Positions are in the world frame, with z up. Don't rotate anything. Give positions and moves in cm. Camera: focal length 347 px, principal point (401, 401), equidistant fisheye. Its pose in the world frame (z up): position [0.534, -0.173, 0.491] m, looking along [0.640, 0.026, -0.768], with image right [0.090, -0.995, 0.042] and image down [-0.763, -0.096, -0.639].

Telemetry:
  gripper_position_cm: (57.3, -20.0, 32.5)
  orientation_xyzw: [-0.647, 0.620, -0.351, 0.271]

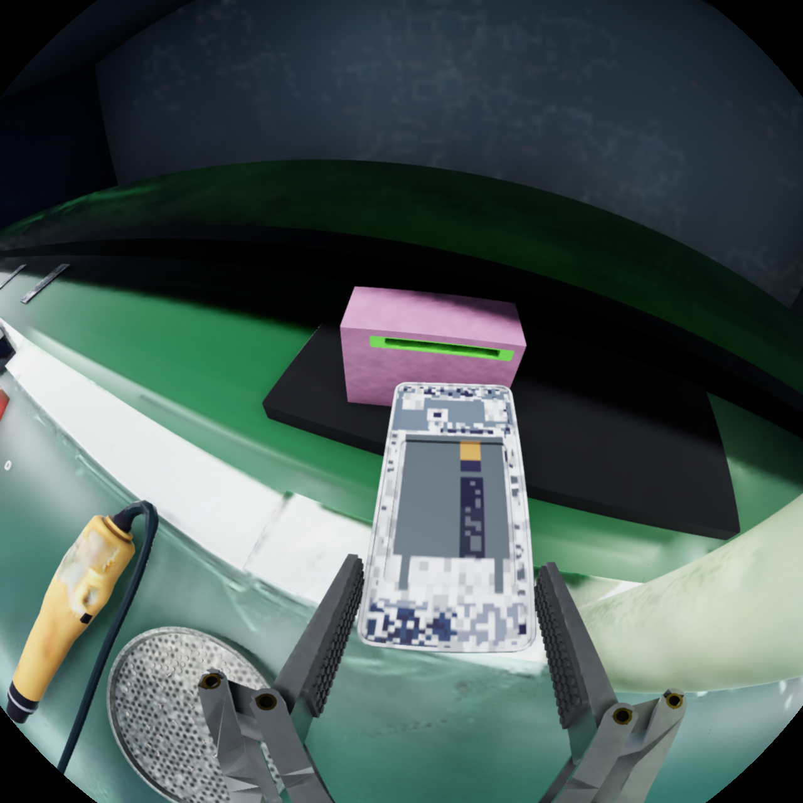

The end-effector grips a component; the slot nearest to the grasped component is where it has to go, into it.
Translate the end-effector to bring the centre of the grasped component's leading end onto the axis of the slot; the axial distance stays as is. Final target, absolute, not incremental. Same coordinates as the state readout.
(57.3, -19.0, 34.2)
